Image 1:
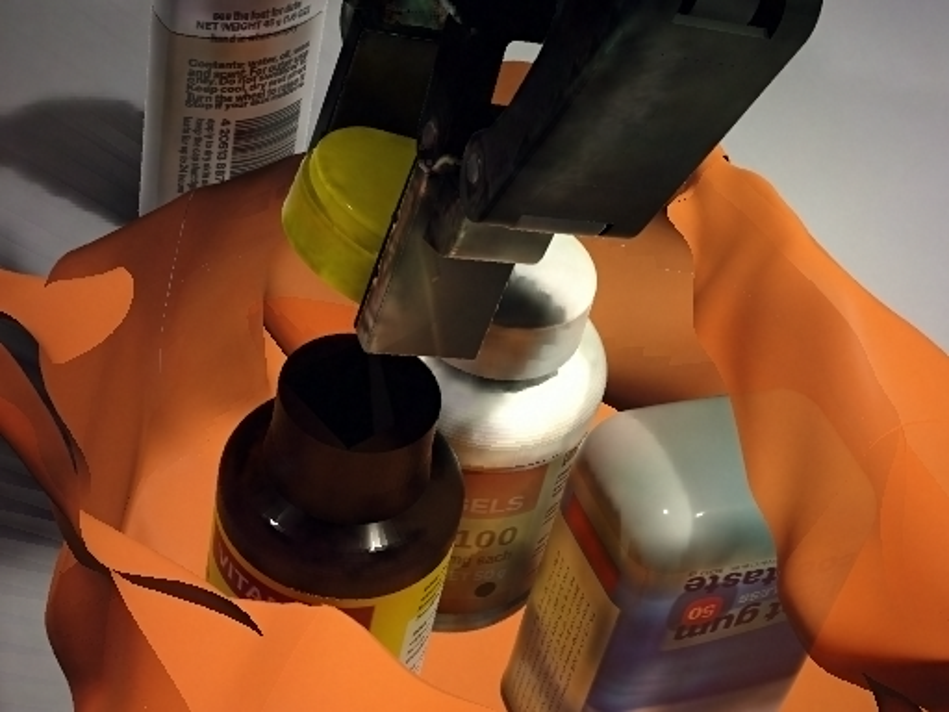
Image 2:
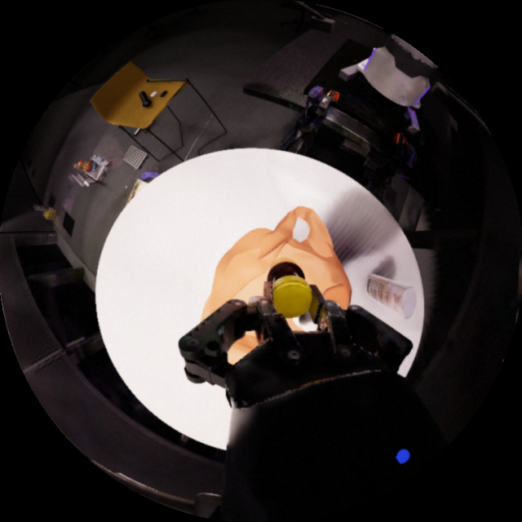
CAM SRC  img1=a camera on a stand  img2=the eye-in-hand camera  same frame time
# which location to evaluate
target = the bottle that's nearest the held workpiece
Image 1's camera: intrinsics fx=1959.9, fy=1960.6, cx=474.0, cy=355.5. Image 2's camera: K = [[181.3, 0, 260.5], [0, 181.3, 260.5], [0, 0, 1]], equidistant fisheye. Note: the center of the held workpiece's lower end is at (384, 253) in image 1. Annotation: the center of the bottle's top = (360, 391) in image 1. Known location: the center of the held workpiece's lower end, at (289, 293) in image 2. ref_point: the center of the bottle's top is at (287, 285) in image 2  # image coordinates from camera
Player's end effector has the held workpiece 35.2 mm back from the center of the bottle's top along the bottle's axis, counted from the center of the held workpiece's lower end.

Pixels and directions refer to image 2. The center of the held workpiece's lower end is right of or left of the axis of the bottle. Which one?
right
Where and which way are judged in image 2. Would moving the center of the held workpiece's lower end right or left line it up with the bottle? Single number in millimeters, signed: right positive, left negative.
-1
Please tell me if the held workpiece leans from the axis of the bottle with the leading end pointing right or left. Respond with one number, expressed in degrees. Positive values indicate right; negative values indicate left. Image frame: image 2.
-3
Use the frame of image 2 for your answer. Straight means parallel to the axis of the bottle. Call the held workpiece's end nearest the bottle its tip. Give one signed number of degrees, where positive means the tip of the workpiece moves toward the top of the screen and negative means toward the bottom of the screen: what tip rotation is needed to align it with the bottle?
-19
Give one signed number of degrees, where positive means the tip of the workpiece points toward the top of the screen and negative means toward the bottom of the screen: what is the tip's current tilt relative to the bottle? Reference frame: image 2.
19
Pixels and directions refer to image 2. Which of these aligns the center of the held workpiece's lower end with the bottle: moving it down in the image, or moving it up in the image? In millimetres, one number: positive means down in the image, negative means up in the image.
0
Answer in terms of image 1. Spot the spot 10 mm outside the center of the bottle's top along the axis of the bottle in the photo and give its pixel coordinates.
(367, 354)
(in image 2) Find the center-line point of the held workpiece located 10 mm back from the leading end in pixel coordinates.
(291, 299)
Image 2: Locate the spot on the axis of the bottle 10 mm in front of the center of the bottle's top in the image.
(287, 287)
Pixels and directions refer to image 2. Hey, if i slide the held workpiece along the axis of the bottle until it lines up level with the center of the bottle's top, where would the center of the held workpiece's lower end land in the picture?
(287, 285)
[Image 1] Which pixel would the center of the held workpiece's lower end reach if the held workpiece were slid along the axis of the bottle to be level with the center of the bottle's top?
(358, 388)
